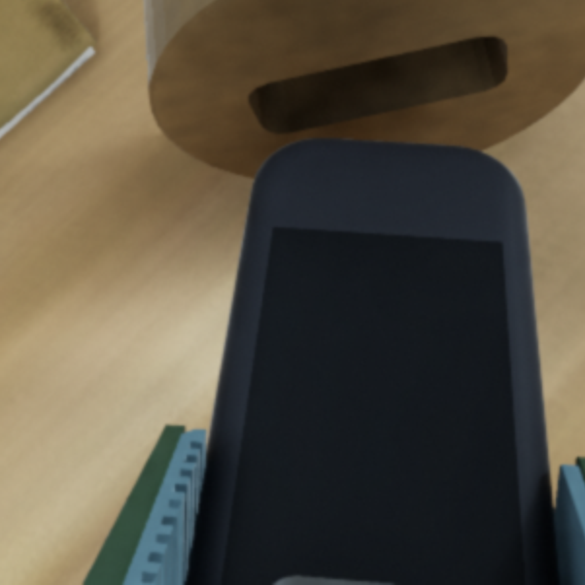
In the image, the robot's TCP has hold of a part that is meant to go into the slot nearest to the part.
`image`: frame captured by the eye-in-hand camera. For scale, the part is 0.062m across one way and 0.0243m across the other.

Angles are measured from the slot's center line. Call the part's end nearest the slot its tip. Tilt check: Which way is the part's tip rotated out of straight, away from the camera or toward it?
The tip is rotated 17° away from the camera.

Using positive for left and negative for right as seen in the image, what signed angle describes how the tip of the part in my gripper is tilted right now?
-10°

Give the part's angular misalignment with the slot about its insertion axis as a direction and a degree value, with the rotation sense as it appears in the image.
clockwise 11 deg

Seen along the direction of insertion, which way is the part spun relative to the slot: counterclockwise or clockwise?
It's spun clockwise.

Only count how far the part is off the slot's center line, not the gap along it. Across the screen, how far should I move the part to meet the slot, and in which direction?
1.5 mm to the right

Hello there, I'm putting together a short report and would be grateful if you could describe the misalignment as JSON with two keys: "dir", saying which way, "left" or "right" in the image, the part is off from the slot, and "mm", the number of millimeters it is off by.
{"dir": "left", "mm": 1.5}
